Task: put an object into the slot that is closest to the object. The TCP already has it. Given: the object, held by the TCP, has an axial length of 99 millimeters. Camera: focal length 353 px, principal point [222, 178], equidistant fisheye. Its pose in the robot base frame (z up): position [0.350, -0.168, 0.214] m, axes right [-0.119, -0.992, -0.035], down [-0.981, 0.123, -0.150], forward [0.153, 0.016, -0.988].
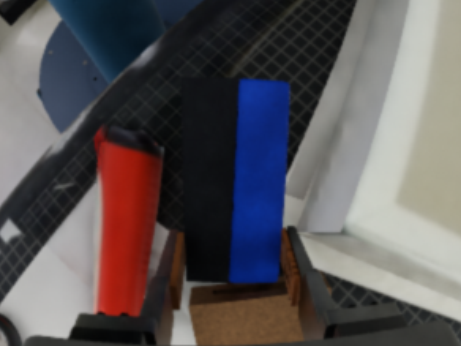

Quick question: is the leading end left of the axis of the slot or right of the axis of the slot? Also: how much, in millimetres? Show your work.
Leading end at [231, 282], slot at [259, 288]
Gap along the axis ≈ 4.7 mm
Pushed straight in, it lands at [232, 290]
Its miss has a component of 27.0 px left
Scale that way ≈ 1.97 px/mm
Offset = 27.0 / 1.97 = 13.7 mm
=> Left, 13.7 mm
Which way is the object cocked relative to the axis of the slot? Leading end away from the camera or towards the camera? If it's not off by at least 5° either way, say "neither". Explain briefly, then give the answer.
If it were straight, the object would be seen about 60° from end-on
It's seen about 60° from end-on
Its back end leans 60 - 60 = 0°
=> neither
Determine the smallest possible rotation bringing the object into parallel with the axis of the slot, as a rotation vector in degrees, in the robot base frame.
[-3, 0, 8]
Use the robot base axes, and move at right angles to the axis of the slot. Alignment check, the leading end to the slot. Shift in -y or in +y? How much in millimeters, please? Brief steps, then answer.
Move right ≈ 13.7 mm, along [0.00, -1.00, 0.01]
Move away from the camera ≈ -1.2 mm, along [0.37, -0.01, -0.93]
y: 13.7 × -1.0 + -1.2 × -0.01 = -13.7 mm
=> -y, 13.7 mm
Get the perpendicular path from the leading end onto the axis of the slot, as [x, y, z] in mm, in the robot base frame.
[-0.5, -13.7, 1.3]
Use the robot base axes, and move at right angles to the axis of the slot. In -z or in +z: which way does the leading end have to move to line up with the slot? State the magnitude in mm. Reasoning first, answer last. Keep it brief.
Move right ≈ 13.7 mm, along [0.00, -1.00, 0.01]
Move away from the camera ≈ -1.2 mm, along [0.37, -0.01, -0.93]
z: 13.7 × 0.01 + -1.2 × -0.93 = 1.3 mm
=> +z, 1.3 mm
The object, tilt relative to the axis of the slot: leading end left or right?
Left
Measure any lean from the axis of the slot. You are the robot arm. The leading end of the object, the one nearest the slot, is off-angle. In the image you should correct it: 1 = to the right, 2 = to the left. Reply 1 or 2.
1
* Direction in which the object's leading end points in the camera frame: [-0.03, 0.97, 0.23]
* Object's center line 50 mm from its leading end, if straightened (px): [218, 187]
